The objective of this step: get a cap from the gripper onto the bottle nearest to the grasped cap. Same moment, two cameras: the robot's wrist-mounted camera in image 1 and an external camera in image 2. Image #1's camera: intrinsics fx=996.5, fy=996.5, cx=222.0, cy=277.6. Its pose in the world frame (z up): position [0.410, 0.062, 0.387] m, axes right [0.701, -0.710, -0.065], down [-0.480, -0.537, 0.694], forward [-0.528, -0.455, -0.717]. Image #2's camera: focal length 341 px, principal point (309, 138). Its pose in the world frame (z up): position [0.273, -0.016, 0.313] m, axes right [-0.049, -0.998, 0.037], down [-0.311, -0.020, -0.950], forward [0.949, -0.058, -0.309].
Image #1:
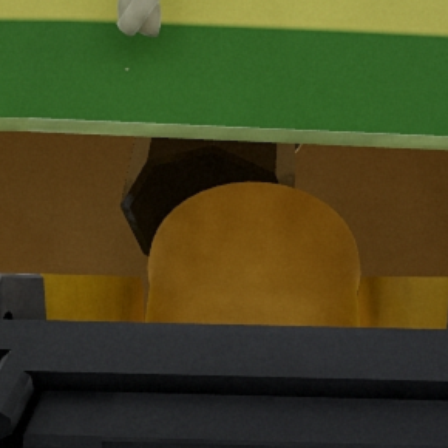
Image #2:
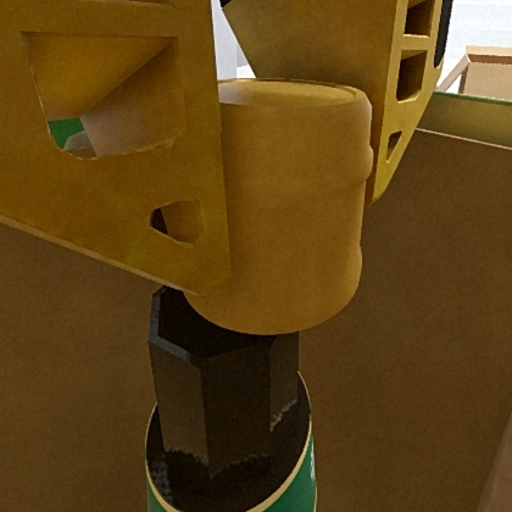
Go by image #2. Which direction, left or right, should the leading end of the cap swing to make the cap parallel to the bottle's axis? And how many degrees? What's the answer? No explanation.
1° right
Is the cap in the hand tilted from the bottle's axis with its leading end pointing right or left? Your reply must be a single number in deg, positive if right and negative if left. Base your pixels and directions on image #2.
-1
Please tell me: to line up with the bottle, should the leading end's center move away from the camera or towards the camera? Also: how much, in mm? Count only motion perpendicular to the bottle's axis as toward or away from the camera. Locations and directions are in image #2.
1.1 mm towards
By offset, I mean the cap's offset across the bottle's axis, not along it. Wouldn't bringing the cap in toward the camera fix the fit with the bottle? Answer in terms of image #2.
Yes
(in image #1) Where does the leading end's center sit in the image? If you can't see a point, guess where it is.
(253, 263)
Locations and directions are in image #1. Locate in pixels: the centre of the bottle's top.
(207, 215)
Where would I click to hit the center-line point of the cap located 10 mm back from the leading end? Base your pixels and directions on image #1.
(252, 307)
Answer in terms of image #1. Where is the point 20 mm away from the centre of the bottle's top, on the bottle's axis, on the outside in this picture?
(196, 302)
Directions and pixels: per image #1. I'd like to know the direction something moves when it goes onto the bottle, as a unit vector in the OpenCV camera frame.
[0.07, -0.69, 0.72]
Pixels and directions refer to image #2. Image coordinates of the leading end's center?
(273, 262)
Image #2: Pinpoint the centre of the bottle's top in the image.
(225, 297)
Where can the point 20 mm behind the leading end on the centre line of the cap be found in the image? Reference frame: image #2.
(274, 166)
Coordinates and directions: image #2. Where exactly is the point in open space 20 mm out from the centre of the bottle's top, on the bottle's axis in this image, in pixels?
(221, 204)
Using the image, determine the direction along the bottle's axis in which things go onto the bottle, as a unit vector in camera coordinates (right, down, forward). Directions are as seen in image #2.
[-0.04, 0.95, 0.31]
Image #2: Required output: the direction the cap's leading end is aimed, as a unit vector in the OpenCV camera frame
[-0.04, 0.96, 0.29]
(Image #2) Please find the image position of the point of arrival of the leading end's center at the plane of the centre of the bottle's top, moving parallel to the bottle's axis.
(272, 288)
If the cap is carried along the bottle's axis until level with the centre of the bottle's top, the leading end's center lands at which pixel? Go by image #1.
(255, 238)
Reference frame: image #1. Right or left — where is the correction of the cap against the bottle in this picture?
Left
